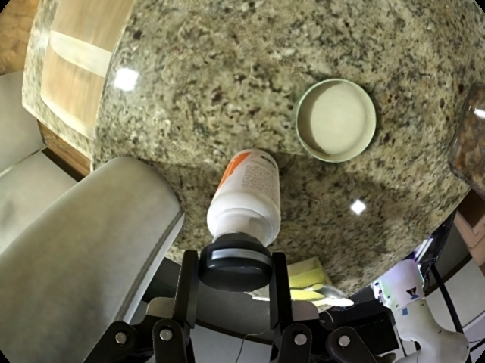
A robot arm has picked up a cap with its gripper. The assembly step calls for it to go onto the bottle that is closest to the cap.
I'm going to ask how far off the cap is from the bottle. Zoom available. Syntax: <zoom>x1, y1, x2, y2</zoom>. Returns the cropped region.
<zoom>190, 210, 310, 330</zoom>
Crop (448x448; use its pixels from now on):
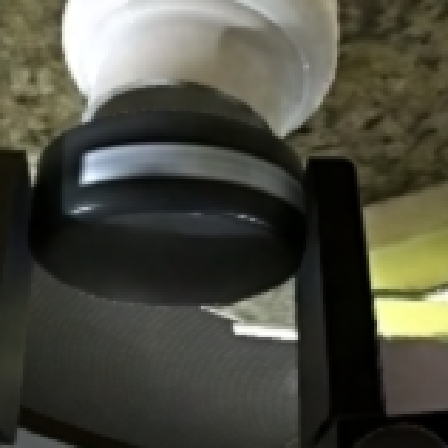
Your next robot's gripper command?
Tilt the cap's tail end 9 degrees to the left and 9 degrees nearer to the camera, pivoting on its leading end. Then guide it straight on.
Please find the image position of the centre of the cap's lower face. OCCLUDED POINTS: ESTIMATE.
(170, 180)
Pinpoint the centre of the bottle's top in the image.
(178, 151)
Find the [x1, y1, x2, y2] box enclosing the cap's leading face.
[37, 107, 304, 235]
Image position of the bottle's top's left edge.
(78, 130)
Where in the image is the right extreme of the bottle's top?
(278, 169)
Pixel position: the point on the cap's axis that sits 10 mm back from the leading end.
(169, 240)
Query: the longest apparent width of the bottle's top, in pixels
201 px
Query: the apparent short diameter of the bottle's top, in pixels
129 px
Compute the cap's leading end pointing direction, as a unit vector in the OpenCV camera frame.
[0.00, -0.64, 0.77]
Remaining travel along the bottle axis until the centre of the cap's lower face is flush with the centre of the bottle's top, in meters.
0.0064 m
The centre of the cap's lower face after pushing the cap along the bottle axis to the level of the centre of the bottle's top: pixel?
(176, 149)
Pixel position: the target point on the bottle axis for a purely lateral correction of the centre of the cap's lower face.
(171, 182)
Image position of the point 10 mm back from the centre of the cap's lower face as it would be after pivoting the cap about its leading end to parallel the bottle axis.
(159, 233)
